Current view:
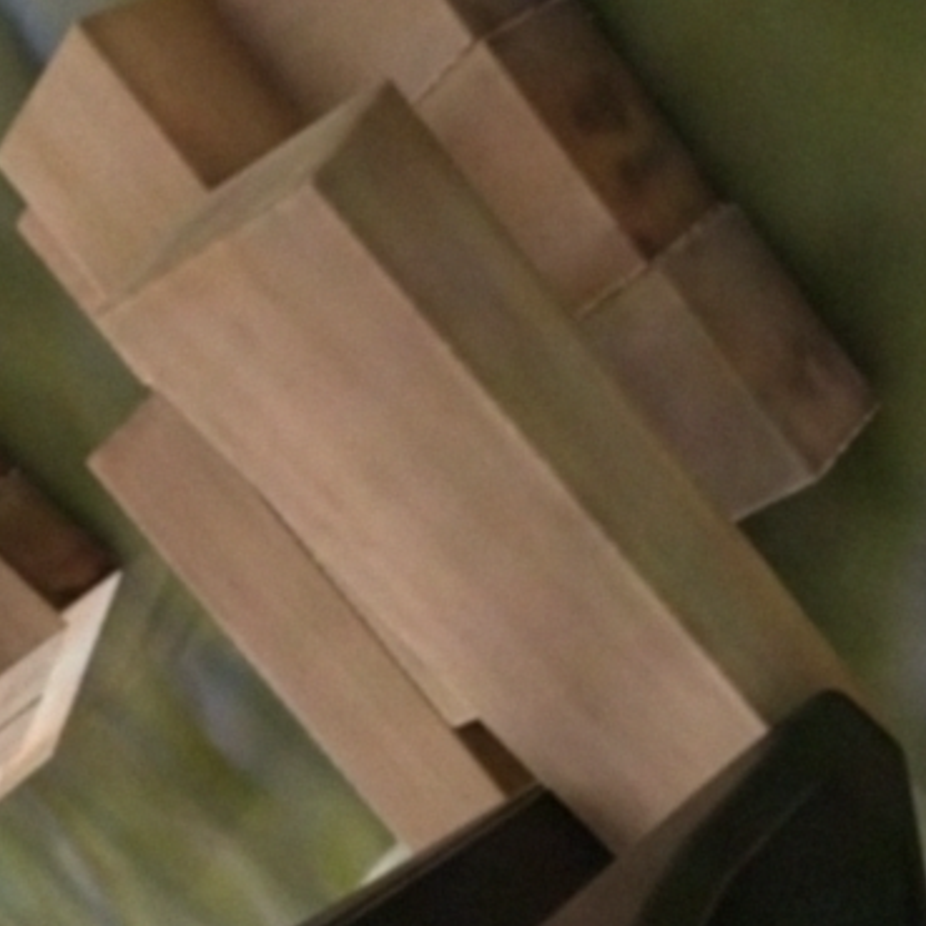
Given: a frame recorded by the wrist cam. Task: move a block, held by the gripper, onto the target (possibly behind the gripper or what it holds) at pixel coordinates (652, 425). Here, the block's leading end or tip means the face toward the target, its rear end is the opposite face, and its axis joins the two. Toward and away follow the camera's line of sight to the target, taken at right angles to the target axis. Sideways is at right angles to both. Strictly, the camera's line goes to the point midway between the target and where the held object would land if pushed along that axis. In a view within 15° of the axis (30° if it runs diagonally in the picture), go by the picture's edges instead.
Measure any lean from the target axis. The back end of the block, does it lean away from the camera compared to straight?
No

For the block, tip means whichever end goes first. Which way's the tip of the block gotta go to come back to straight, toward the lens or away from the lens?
Toward

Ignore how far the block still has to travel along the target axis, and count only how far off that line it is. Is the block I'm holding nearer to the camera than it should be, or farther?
It's nearer than it should be.

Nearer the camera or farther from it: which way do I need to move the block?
Farther from it.

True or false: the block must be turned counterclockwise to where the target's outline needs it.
True

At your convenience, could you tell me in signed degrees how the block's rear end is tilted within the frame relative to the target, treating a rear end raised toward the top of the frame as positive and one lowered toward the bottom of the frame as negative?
-16.8°

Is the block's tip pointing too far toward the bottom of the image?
No

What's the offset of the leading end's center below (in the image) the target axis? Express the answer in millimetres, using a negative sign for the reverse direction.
-1.1

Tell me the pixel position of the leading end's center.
(565, 492)

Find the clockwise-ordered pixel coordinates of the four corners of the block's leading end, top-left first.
(177, 212), (389, 72), (897, 730), (687, 781)

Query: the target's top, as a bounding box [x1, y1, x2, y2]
[498, 258, 822, 567]

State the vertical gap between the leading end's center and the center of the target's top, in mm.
15.7

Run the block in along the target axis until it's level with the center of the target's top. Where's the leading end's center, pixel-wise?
(655, 406)

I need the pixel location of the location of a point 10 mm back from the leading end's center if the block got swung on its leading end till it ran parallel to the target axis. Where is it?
(500, 554)

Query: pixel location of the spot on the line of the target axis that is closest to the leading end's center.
(563, 511)
